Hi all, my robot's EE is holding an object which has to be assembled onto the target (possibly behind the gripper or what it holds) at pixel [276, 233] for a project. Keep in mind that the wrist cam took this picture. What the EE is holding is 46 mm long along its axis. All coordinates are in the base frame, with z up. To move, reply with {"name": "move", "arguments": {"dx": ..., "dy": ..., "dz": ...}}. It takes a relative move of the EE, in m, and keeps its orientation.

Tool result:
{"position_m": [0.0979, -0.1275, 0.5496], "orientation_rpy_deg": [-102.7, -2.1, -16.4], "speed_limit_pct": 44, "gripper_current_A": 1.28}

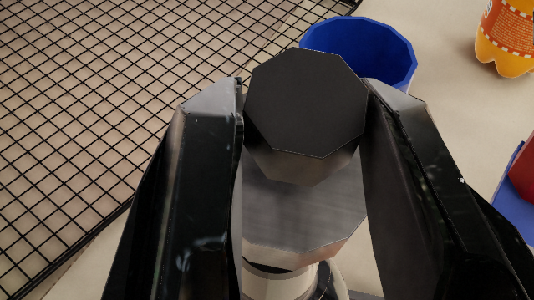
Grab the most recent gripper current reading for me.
1.28 A
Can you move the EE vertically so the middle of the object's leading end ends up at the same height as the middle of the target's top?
{"name": "move", "arguments": {"dx": 0.0000, "dy": 0.0000, "dz": -0.0132}}
